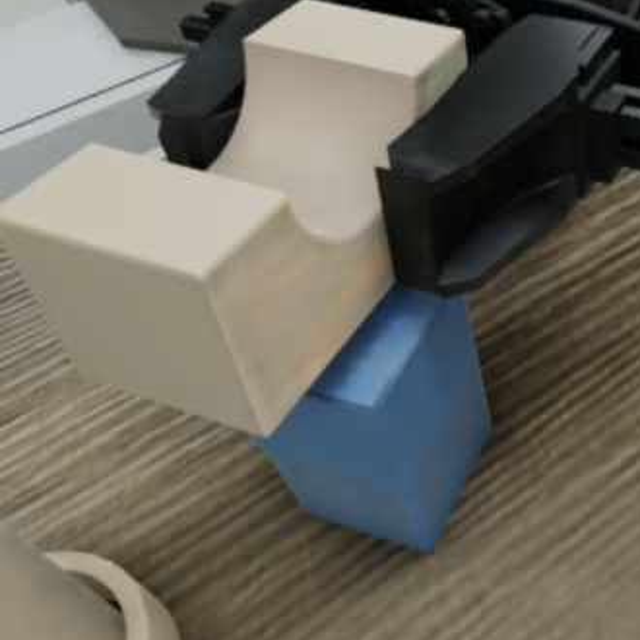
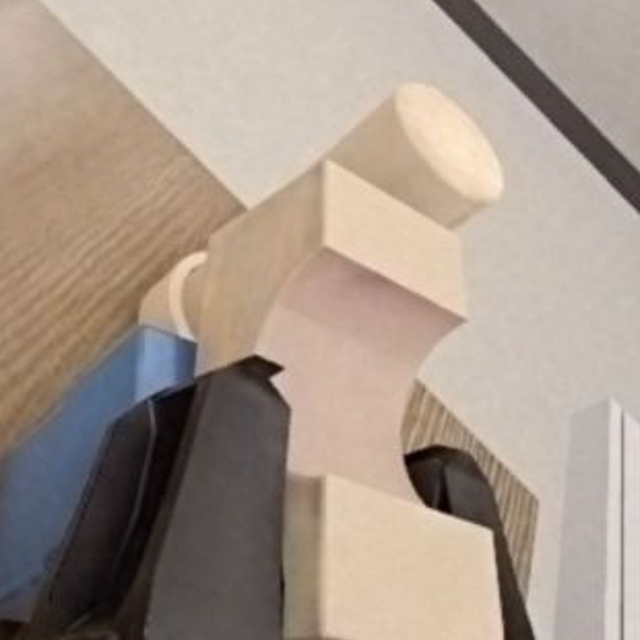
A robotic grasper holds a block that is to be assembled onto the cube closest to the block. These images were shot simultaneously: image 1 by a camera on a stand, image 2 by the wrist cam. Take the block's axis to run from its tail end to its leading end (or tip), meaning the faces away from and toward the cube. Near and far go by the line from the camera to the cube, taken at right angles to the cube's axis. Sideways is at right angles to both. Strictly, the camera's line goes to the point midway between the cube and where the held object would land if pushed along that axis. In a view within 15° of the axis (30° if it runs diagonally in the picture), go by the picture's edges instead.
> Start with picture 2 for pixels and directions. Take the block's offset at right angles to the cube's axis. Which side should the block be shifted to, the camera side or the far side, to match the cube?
The camera side, 2 mm.
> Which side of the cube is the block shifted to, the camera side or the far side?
The far side, 2 mm.
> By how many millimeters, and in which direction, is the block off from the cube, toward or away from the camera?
2 mm away from the camera
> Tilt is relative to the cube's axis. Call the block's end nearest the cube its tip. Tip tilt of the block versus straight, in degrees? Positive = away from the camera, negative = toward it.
+4°
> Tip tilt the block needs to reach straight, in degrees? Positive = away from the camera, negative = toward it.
-4°
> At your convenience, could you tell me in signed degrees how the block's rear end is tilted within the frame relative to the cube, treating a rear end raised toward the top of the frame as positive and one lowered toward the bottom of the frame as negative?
-7°
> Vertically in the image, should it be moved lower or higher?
Higher
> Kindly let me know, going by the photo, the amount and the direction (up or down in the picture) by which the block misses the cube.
Down, 5 mm
